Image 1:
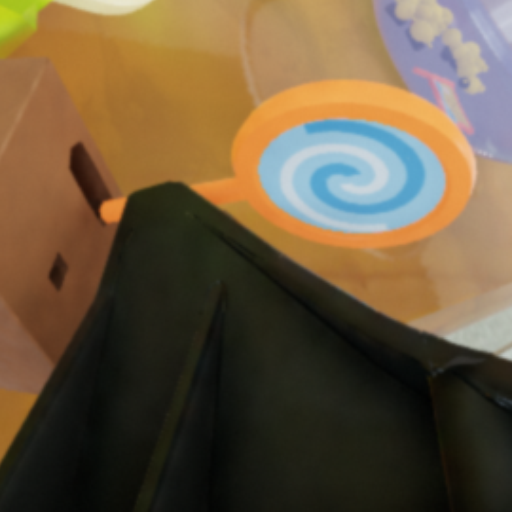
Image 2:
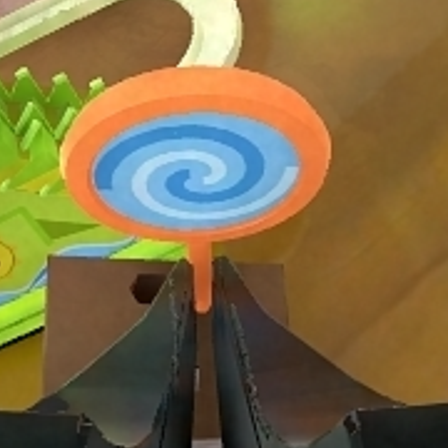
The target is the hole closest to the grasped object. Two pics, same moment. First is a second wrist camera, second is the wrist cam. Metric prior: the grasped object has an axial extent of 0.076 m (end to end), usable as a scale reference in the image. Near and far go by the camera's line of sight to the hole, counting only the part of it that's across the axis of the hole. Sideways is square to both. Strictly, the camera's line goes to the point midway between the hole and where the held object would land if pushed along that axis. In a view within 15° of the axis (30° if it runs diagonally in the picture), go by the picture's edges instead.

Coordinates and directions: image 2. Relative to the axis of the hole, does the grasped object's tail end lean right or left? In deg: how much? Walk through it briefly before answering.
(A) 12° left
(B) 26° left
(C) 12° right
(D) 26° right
Leading end at (201, 305)
50 mm back along its center line: (196, 180)
If it were straight, that would be at (259, 201)
The difference has a component of 65.2 px left
At about 6.19 px/mm, that's 65.2 / 6.19 = 10.5 mm
Its tail end leans asin(10.5 / 50) = 12° that way, so its leading end points right
Answer: A
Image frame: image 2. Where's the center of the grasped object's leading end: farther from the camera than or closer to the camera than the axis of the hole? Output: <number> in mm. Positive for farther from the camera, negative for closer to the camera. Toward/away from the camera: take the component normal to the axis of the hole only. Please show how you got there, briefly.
Image 2: leading end at (201, 305), hole at (183, 290)
Image 1: leading end at (102, 212), hole at (92, 184)
Let g be the gap along the axis, d the offset away from image 2's camera, and s the offset to the right in image 2
s ≈ 5.1 mm
In image 2 it looks -1.3 mm out along the axis: 0.39 g + 0.92 d - 0.04 s = -1.3
In image 1 it looks 2.5 mm out along the axis: 0.88 g + 0.42 d + 0.21 s = 2.5
Solving: g = 2.7 mm, d = -2.4 mm
Answer: -2.4
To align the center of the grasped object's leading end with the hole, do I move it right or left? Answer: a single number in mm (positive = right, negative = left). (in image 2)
-5.1
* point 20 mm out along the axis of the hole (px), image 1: (178, 187)
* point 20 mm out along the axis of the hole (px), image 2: (199, 255)
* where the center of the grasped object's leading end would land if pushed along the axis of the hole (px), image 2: (198, 309)
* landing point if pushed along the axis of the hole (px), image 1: (91, 212)
